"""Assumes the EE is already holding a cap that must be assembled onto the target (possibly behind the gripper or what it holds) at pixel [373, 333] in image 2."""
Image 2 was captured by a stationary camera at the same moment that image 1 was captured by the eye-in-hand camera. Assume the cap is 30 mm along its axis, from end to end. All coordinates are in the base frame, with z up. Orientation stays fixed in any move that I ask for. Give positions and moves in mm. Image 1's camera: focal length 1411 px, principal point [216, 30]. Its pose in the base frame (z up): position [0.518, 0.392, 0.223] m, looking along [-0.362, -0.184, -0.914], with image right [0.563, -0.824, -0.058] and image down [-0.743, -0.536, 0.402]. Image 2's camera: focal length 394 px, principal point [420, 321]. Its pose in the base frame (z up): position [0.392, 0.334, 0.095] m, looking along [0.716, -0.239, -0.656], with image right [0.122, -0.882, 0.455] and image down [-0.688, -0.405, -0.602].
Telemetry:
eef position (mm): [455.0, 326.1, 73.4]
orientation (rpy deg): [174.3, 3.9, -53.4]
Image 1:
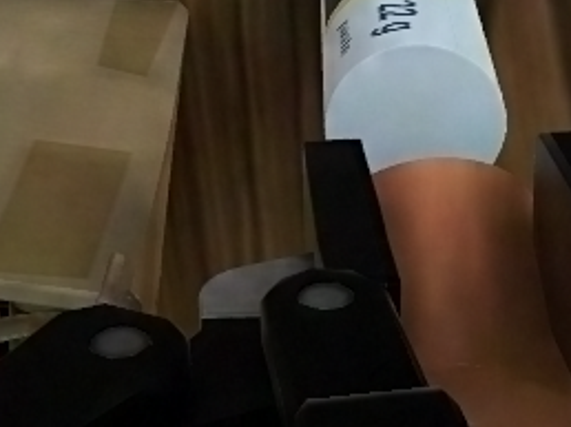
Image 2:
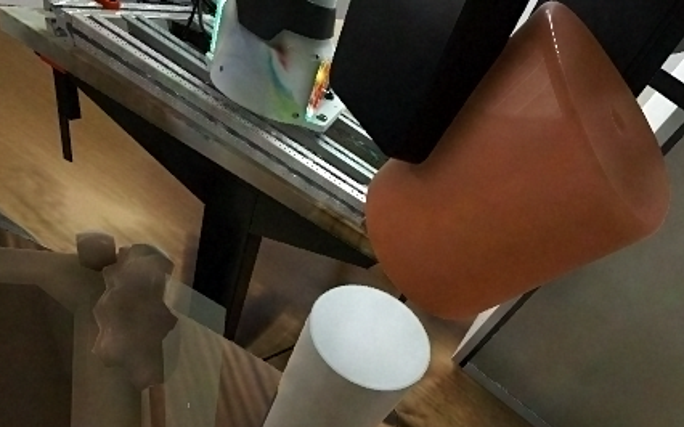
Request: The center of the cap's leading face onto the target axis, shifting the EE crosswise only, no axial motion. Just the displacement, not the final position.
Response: [0.3, 0.2, 0.0]
